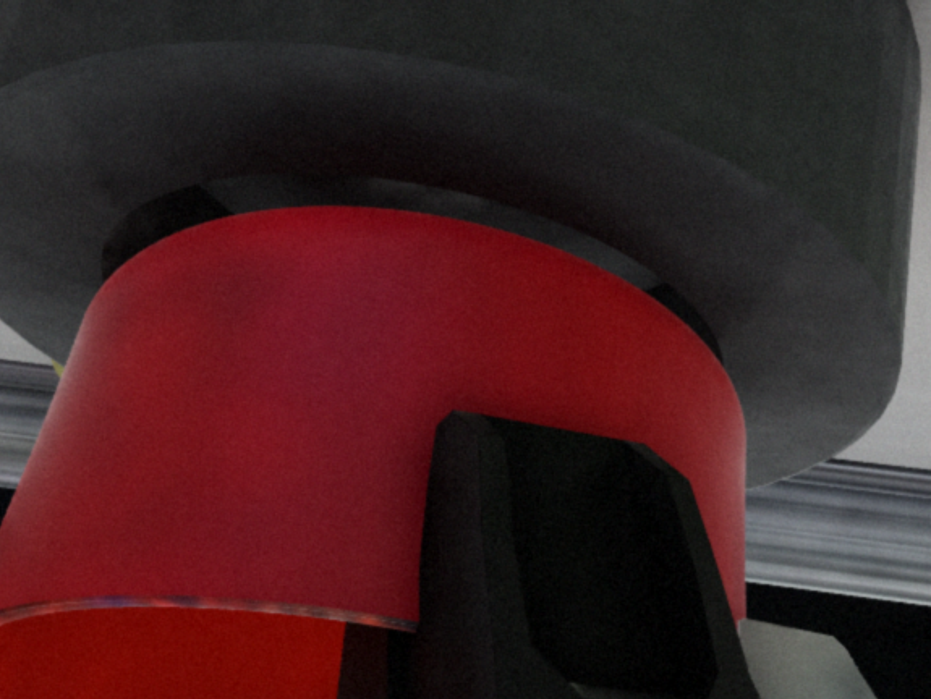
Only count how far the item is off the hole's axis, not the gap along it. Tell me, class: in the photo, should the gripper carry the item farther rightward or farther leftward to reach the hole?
It should carry it farther leftward.

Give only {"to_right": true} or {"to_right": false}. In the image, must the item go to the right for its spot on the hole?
{"to_right": false}

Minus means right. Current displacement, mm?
-1.7 mm

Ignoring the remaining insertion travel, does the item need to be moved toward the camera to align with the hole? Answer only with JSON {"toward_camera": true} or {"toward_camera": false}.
{"toward_camera": false}

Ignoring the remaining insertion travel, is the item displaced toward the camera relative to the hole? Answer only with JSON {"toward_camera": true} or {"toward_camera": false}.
{"toward_camera": true}

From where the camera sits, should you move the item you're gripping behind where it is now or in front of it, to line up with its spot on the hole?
Behind

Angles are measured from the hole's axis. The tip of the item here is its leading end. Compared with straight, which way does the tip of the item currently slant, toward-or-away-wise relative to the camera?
Away from the camera
